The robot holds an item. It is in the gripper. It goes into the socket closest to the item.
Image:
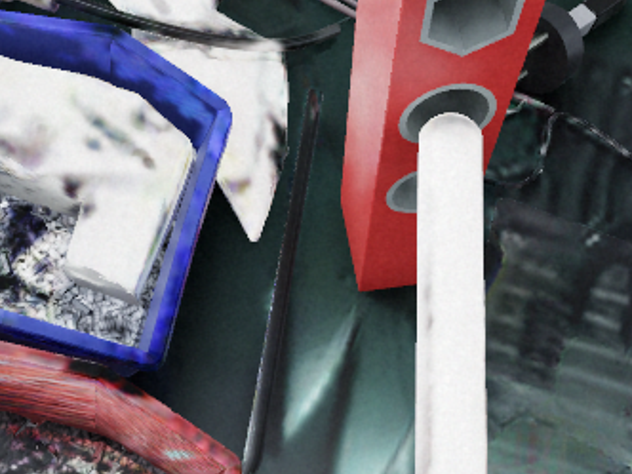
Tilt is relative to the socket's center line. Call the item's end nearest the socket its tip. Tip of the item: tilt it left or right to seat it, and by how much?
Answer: Left by 11°
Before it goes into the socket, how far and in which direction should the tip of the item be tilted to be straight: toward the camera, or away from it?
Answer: 6° toward the camera
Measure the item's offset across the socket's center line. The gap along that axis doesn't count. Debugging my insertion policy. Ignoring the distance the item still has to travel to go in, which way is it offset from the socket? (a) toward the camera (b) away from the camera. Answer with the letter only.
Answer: b
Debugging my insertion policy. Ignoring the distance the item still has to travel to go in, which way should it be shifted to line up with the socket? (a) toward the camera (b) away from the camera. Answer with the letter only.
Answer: a
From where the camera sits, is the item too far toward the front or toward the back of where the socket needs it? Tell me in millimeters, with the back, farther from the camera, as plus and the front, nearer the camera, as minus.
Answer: +1.5 mm
